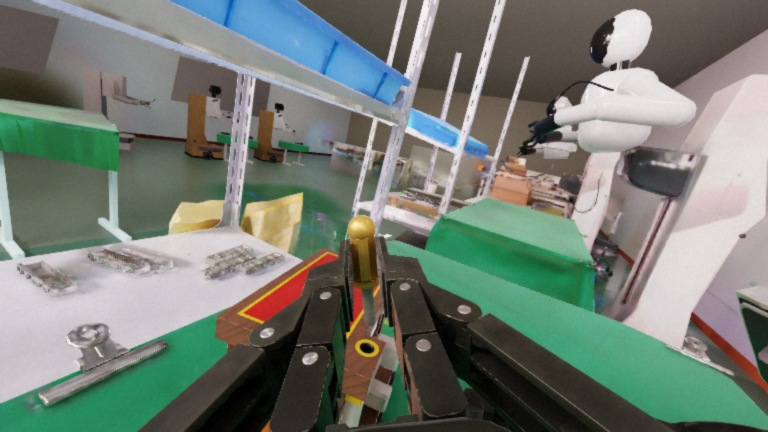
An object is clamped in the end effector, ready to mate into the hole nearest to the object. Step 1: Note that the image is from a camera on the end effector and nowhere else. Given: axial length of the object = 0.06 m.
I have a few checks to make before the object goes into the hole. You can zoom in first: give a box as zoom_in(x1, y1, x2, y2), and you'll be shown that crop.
zoom_in(330, 270, 430, 370)
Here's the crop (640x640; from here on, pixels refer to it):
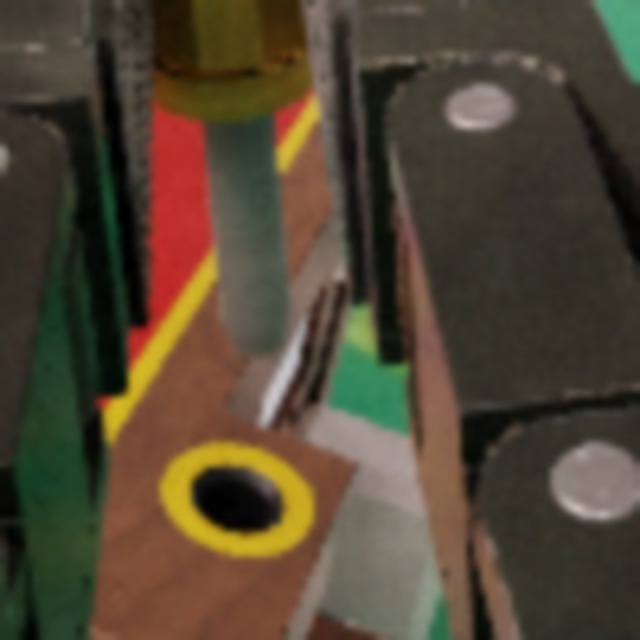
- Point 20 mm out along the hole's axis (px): [286, 293]
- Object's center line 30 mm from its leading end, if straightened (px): [334, 25]
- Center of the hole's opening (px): [238, 498]
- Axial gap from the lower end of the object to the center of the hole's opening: 12.5 mm
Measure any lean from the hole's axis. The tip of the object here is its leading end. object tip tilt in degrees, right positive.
16
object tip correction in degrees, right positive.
-16
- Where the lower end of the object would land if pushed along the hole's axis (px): [230, 469]
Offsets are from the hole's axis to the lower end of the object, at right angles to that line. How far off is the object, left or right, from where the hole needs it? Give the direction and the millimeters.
1.2 mm left
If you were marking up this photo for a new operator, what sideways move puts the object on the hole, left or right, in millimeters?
Right, 1.2 mm
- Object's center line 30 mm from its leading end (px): [228, 14]
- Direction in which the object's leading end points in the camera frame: [0.07, 0.97, 0.23]
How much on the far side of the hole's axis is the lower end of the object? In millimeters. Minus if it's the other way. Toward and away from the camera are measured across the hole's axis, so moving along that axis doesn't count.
3.2
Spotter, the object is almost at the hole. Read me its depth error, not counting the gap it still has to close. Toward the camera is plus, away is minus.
-3.2 mm
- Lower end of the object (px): [259, 345]
